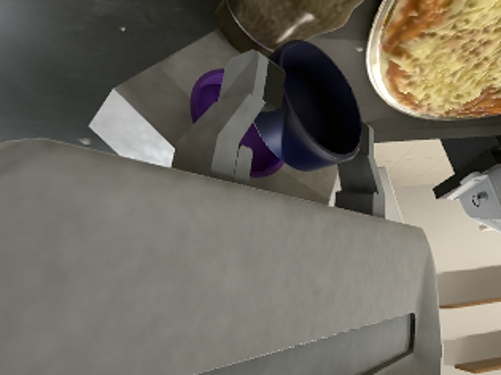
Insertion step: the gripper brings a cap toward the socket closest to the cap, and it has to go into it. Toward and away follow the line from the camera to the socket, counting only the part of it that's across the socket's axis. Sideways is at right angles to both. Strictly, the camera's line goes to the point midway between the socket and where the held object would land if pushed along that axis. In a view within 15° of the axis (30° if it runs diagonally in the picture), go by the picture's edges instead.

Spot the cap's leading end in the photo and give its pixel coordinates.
[292, 114]
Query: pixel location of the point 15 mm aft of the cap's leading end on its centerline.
[316, 101]
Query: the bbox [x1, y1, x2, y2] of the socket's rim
[195, 73, 286, 171]
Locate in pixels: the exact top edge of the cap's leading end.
[260, 63]
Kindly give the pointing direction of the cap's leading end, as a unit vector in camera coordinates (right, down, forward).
[-0.69, 0.38, 0.61]
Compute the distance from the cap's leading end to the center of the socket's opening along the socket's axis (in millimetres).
33
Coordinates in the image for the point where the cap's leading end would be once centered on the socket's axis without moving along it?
[284, 89]
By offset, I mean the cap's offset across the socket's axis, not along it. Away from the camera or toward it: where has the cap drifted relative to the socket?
Toward it
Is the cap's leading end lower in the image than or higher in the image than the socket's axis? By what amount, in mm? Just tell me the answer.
12 mm lower
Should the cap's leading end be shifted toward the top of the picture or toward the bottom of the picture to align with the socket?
Up
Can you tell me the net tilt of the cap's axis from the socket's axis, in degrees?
5
